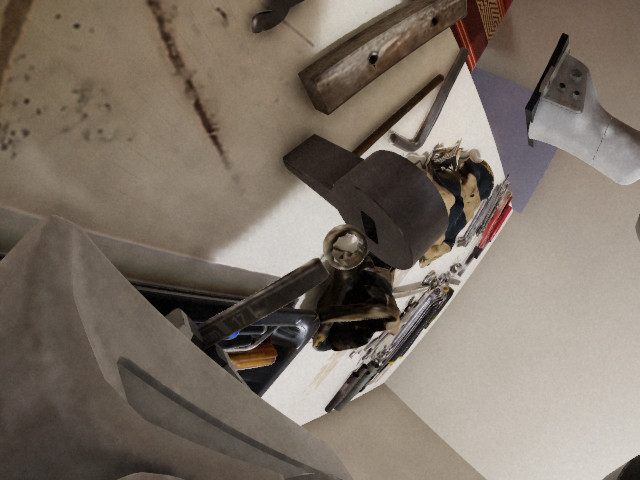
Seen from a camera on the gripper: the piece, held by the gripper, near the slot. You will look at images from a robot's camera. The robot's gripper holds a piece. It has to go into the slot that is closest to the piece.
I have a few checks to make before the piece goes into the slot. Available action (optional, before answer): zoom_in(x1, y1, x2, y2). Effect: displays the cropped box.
zoom_in(210, 120, 420, 330)
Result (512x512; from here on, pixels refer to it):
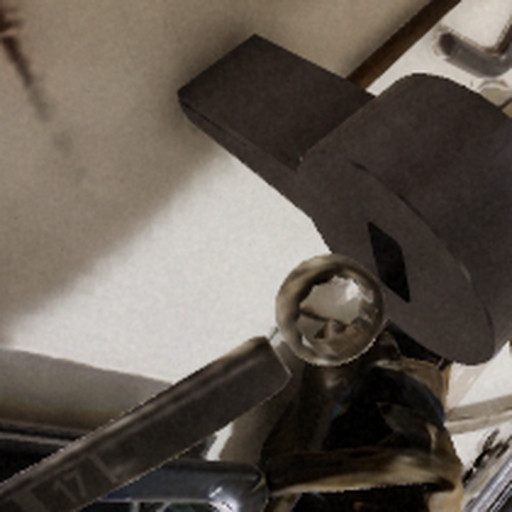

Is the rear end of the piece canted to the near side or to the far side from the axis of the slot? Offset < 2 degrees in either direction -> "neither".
far side

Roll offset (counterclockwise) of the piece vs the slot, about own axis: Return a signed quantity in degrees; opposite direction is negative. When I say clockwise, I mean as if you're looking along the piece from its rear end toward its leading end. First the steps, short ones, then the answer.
Across its leading end, its midline runs from (364, 259) to (386, 302)
Matched to the slot, that would run from (371, 266) to (379, 294)
So it's rolled about 30° counterclockwise
=> 30

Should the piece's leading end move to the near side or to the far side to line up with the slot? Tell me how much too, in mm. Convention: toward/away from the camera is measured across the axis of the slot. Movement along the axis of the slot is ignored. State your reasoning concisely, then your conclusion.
Leading end at (375, 281), slot at (389, 263)
Gap along the axis ≈ 6.7 mm
Pushed straight in, it lands at (398, 260)
Its miss has a component of 8.9 px to the near side
Scale that way ≈ 1.61 px/mm
Offset = 8.9 / 1.61 = 5.5 mm
=> 5.5 mm to the far side

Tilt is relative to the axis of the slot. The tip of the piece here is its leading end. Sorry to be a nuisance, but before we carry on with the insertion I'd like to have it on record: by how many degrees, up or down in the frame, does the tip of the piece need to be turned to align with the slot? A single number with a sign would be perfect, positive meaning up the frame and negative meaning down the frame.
+10°

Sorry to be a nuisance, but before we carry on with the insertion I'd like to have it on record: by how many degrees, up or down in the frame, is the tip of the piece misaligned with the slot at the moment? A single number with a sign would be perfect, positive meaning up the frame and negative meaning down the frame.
-10°
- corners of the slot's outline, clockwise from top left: (365, 217), (401, 244), (411, 306), (379, 280)
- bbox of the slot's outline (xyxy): [365, 217, 411, 306]
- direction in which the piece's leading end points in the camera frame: [0.85, -0.52, 0.04]
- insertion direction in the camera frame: [0.74, -0.64, 0.20]
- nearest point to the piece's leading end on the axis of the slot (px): (367, 284)
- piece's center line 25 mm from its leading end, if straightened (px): (284, 362)
